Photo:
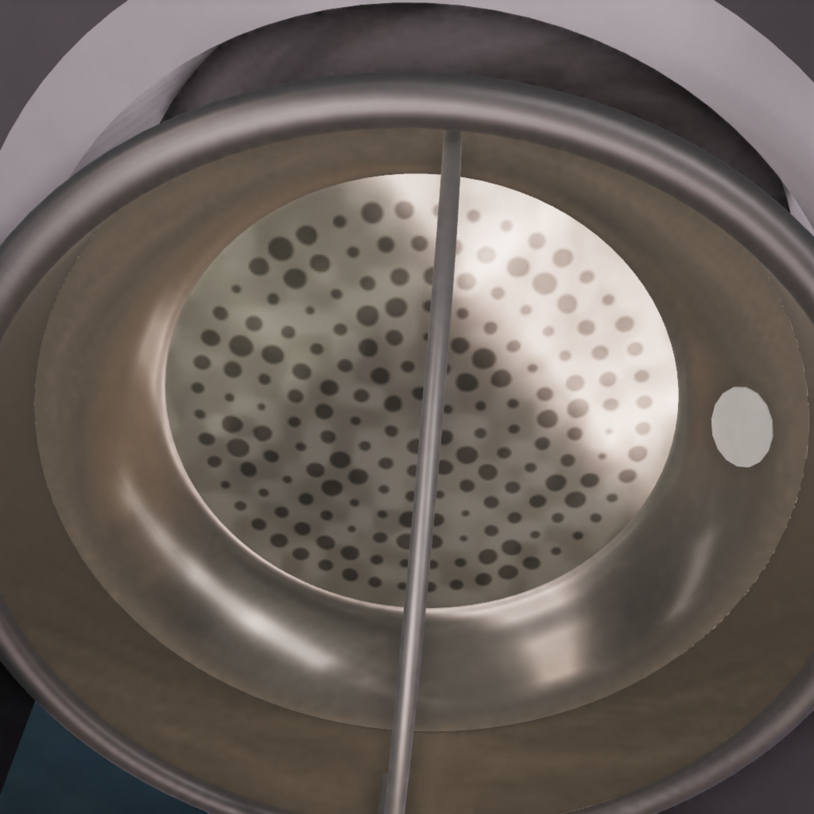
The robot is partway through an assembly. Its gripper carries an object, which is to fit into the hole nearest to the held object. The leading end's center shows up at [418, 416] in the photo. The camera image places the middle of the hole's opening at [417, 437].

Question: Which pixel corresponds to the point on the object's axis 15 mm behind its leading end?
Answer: [409, 568]

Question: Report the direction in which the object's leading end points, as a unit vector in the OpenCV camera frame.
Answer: [0.04, -0.54, 0.84]

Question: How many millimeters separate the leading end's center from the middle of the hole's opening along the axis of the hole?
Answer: 2 mm

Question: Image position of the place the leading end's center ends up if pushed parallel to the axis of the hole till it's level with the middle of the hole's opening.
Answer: [423, 398]

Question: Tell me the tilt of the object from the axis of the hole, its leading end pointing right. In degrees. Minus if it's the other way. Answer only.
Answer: -6

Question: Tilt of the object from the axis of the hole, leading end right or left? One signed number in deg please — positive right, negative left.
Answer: -6

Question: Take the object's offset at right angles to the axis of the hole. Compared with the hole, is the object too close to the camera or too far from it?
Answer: Too close

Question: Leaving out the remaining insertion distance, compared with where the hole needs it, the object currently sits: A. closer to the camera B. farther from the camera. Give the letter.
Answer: A

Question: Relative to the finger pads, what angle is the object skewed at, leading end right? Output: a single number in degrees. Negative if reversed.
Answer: +1
